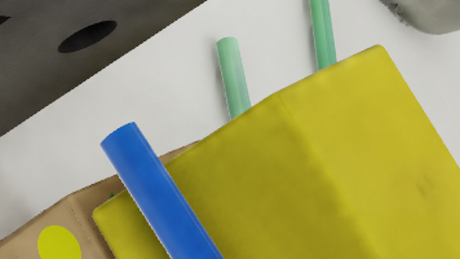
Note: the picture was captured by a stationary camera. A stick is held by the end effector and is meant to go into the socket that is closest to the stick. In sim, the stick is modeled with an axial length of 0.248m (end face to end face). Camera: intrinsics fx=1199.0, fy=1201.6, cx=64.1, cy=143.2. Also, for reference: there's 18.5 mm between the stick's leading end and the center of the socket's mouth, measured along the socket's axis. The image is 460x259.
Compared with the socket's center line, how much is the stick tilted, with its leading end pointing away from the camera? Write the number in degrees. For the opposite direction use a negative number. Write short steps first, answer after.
Leading end at (116, 133)
20 mm back along its center line: (177, 226)
If it were straight, that would be at (167, 234)
The difference has a component of 1.0 px toward the camera
At about 0.61 px/mm, that's 1.0 / 0.61 = 1.6 mm
Its back end leans asin(1.6 / 20) = 5° that way, so its leading end points away from the camera
So: 5
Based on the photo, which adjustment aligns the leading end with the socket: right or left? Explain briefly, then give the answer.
Leading end at (116, 133), socket at (87, 37)
Gap along the axis ≈ 18.5 mm
Pushed straight in, it lands at (72, 44)
Its miss has a component of 16.8 px left
Scale that way ≈ 5.51 px/mm
Offset = 16.8 / 5.51 = 3.0 mm
So: right
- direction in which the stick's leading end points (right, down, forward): [-0.51, -0.81, 0.29]
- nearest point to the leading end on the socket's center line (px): (132, 126)
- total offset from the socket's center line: 3.1 mm
